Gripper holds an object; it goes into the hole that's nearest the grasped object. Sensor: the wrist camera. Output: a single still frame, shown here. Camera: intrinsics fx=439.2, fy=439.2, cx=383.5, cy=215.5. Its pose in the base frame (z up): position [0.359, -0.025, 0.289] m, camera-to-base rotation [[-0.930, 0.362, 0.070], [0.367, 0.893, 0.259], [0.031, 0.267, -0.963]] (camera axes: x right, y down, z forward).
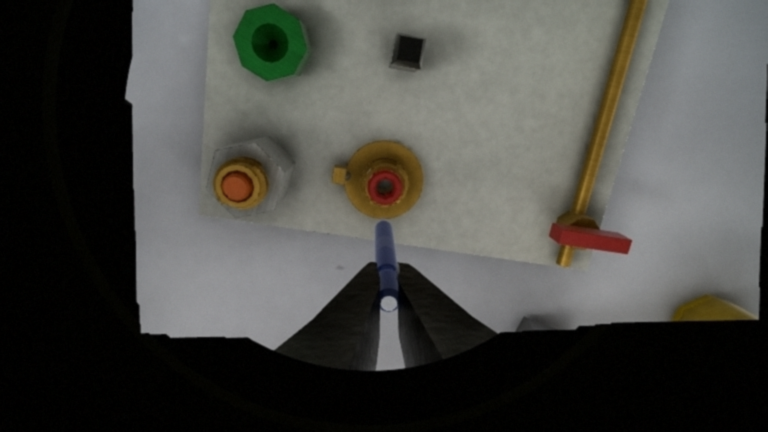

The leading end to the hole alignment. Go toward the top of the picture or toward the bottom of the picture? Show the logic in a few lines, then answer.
Leading end at (383, 221), hole at (385, 188)
Gap along the axis ≈ 27.9 mm
Pushed straight in, it lands at (381, 206)
Its miss has a component of 18.3 px toward the bottom of the picture
Scale that way ≈ 1.9 px/mm
Offset = 18.3 / 1.9 = 9.6 mm
Final answer: Up

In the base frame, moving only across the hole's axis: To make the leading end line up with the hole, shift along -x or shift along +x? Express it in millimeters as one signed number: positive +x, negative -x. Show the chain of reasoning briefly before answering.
Move right ≈ 1.9 mm, along [-0.93, 0.37, 0.00]
Move toward the bottom of the picture ≈ -9.6 mm, along [0.37, 0.93, 0.00]
x: 1.9 × -0.93 + -9.6 × 0.37 = -5.3 mm
Final answer: -5.3

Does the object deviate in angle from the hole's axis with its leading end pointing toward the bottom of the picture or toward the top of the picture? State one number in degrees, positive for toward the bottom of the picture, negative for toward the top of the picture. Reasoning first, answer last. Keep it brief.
Leading end at (383, 221)
50 mm back along its center line: (386, 265)
If it were straight, that would be at (387, 262)
The difference has a component of 3.0 px toward the bottom of the picture
At about 2.7 px/mm, that's 3.0 / 2.7 = 1.1 mm
Its rear end leans asin(1.1 / 50) = 1° that way, so its leading end points toward the top of the picture
Final answer: -1

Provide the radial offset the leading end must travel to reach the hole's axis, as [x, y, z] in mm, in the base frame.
[-5.3, -8.3, 0.0]

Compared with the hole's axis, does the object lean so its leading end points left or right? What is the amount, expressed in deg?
0 deg

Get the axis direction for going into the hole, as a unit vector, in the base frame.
[0.00, 0.00, -1.00]

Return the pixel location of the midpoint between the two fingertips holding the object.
(388, 283)

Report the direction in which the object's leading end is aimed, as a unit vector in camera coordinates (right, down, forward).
[-0.02, -0.29, 0.96]

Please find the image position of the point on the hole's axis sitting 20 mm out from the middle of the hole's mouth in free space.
(386, 197)

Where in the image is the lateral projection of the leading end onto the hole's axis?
(387, 201)
